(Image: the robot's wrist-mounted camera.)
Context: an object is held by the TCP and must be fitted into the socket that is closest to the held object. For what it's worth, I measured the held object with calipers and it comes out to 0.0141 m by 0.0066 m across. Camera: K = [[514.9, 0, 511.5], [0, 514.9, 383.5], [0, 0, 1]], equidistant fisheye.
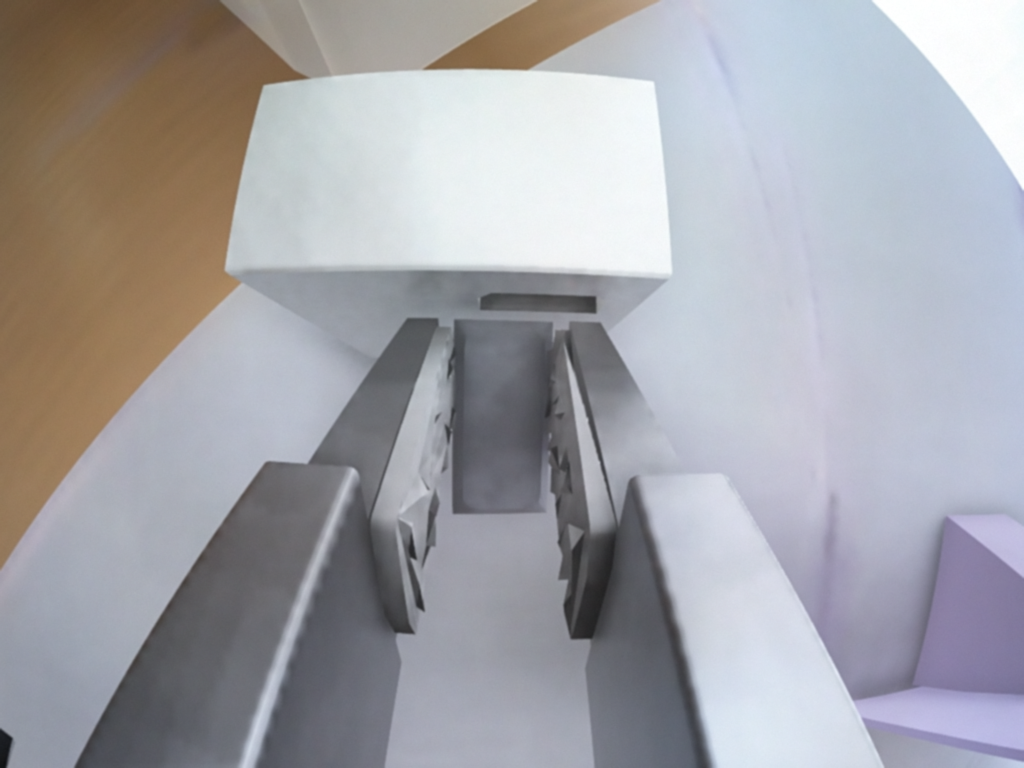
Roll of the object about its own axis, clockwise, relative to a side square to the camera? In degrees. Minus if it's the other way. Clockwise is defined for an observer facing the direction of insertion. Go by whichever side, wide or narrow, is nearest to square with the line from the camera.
7

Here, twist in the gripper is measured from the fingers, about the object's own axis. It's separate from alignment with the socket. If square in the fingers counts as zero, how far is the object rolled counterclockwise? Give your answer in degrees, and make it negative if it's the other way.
-7

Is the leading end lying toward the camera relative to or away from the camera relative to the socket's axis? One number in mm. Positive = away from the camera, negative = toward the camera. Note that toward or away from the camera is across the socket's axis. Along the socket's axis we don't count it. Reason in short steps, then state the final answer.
Leading end at [503, 320], socket at [541, 303]
Gap along the axis ≈ 2.1 mm
Pushed straight in, it lands at [503, 306]
Its miss has a component of 3.6 px away from the camera
Scale that way ≈ 1.66 px/mm
Offset = 3.6 / 1.66 = 2.2 mm
Final answer: 2.2

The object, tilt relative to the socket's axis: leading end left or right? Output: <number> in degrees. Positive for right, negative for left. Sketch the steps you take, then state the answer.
Leading end at [503, 320]
20 mm back along its center line: [500, 457]
If it were straight, that would be at [500, 460]
The difference has a component of 1.1 px left
At about 6.93 px/mm, that's 1.1 / 6.93 = 0.2 mm
Its back end leans asin(0.2 / 20) = 1° that way, so its leading end points right
Final answer: 1

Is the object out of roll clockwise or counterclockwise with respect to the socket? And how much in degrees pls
6 deg clockwise

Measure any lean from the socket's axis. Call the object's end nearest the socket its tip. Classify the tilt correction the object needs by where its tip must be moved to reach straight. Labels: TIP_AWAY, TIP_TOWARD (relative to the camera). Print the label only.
TIP_AWAY

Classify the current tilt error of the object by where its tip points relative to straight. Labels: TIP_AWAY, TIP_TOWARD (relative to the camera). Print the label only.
TIP_TOWARD
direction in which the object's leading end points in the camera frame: [0.02, -1.00, -0.08]
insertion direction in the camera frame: [0.02, -1.00, 0.09]
